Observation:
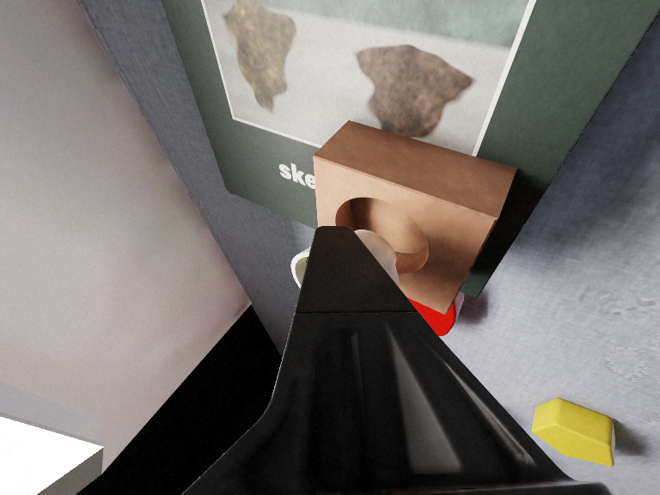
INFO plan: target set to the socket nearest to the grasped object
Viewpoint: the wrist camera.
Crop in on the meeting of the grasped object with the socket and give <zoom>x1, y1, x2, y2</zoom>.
<zoom>310, 130, 480, 300</zoom>
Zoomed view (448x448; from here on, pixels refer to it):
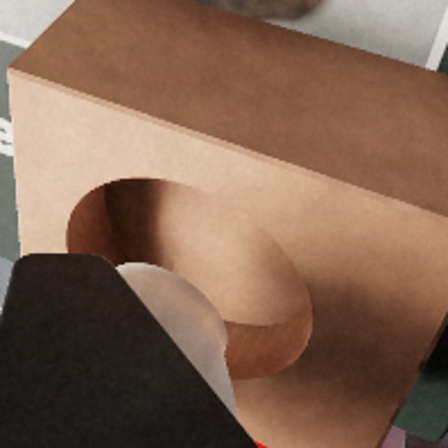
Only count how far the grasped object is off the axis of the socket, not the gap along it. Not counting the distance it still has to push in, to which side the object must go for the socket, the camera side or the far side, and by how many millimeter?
To the camera side, 1.9 mm.
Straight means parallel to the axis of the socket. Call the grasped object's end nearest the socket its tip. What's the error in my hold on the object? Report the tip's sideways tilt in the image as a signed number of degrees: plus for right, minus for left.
2°
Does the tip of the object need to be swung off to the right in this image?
No.
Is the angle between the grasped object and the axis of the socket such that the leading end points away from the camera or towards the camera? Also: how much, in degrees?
1° towards
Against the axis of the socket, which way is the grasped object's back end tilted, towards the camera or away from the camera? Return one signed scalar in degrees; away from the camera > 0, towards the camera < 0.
+1
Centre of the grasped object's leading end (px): [163, 316]
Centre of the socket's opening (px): [181, 286]
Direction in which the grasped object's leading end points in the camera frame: [0.54, -0.67, 0.51]
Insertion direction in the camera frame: [0.51, -0.68, 0.53]
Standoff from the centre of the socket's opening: 0.0048 m
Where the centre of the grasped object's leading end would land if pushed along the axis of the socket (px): [177, 293]
